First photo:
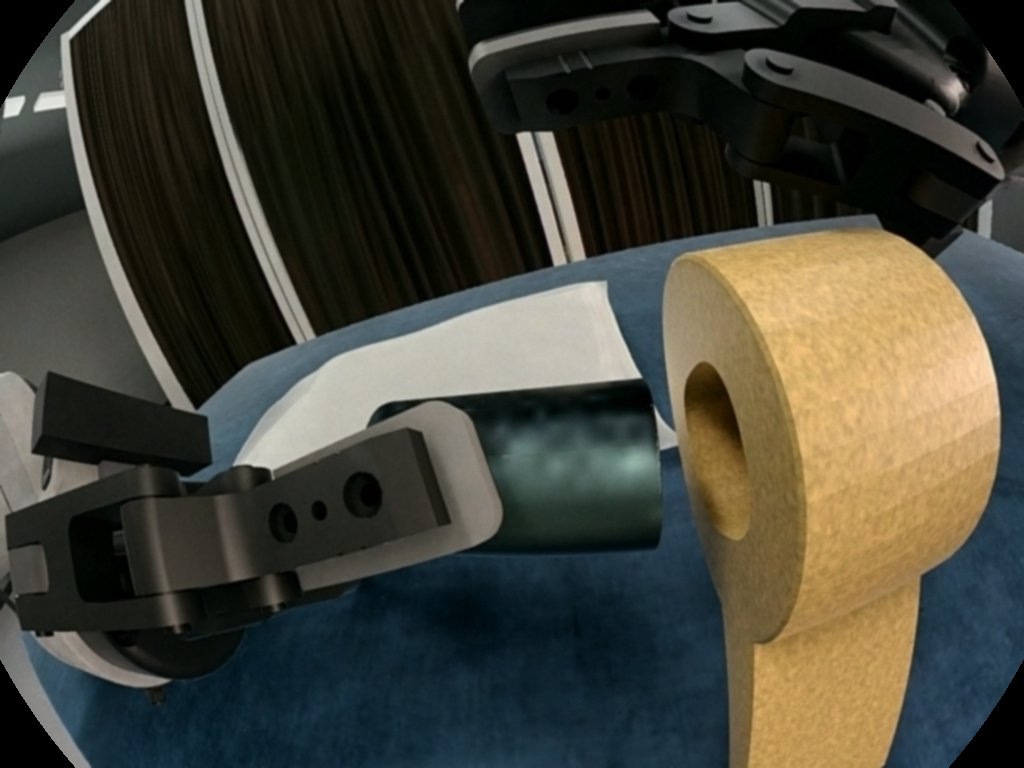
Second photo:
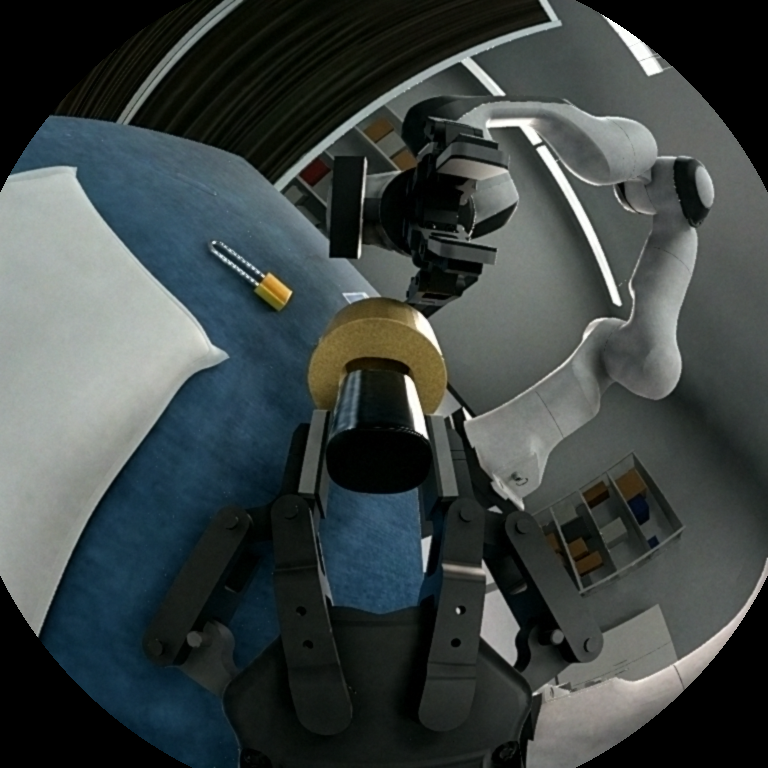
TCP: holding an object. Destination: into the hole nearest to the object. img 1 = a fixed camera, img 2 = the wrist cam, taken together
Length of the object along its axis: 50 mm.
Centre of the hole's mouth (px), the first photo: [711, 452]
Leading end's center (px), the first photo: [646, 464]
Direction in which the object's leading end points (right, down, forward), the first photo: [0.98, -0.09, -0.20]
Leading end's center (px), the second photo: [376, 399]
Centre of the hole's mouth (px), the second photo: [376, 385]
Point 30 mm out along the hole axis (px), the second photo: [374, 421]
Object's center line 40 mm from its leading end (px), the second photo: [378, 448]
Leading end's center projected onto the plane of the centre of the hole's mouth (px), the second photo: [377, 384]
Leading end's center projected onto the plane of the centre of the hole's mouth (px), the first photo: [711, 449]
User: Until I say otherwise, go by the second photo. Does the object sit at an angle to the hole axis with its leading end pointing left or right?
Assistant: Left
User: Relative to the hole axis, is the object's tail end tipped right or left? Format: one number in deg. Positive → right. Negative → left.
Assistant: +2
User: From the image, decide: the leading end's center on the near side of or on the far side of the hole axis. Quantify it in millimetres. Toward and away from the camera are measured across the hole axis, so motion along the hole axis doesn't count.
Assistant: Near side, 0.5 mm
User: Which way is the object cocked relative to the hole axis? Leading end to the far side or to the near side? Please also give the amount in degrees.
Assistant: Far side, 7 degrees
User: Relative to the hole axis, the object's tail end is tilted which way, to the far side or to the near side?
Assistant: Near side
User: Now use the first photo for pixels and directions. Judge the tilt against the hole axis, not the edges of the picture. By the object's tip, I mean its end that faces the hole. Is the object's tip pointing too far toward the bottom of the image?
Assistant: Yes
